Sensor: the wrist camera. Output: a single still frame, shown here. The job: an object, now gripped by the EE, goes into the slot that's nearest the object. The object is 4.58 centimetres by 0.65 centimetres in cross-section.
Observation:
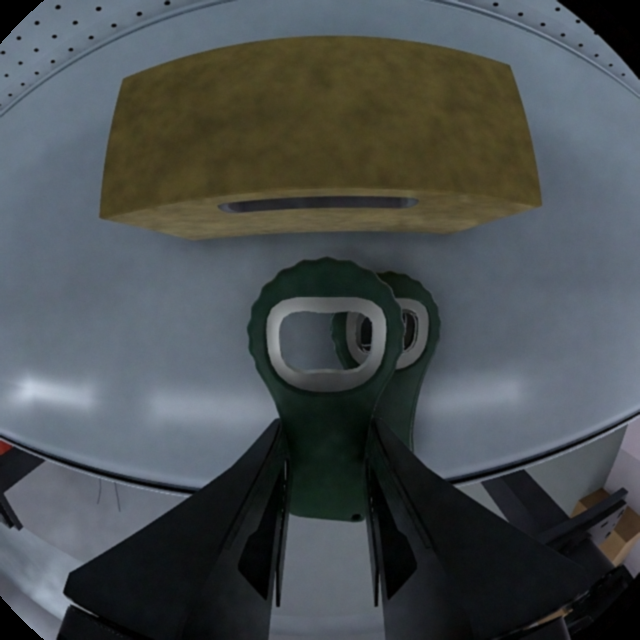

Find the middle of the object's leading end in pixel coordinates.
(325,256)
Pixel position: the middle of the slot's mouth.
(317,202)
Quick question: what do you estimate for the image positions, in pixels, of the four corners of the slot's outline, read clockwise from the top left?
(222,204), (412,198), (401,208), (235,212)
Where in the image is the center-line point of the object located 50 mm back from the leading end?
(328,416)
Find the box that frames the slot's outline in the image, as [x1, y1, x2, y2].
[222, 198, 412, 212]
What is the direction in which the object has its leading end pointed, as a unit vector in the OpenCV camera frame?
[-0.03, -0.96, -0.28]
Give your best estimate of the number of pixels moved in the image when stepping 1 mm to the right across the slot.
3.6
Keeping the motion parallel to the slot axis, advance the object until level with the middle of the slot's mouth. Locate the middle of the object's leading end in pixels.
(323,199)
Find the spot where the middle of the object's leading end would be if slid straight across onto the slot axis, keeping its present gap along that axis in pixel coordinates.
(319,257)
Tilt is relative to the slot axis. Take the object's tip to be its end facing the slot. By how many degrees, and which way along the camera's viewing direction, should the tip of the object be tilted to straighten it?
8° away from the camera
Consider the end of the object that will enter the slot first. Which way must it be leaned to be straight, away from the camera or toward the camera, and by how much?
Away from the camera, 8°
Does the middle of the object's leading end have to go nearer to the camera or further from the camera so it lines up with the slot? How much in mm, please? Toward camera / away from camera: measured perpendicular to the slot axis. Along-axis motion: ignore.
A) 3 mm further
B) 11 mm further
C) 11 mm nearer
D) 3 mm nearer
A
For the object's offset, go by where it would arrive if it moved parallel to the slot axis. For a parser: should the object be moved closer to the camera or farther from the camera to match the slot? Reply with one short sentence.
It should be moved farther from the camera.
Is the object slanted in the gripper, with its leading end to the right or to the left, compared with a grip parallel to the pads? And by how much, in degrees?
left, 1°
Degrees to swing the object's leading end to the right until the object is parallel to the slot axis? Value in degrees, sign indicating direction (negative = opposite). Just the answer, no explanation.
0
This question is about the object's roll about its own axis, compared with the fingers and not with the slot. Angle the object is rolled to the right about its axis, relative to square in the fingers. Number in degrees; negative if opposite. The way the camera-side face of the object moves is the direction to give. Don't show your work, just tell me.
0
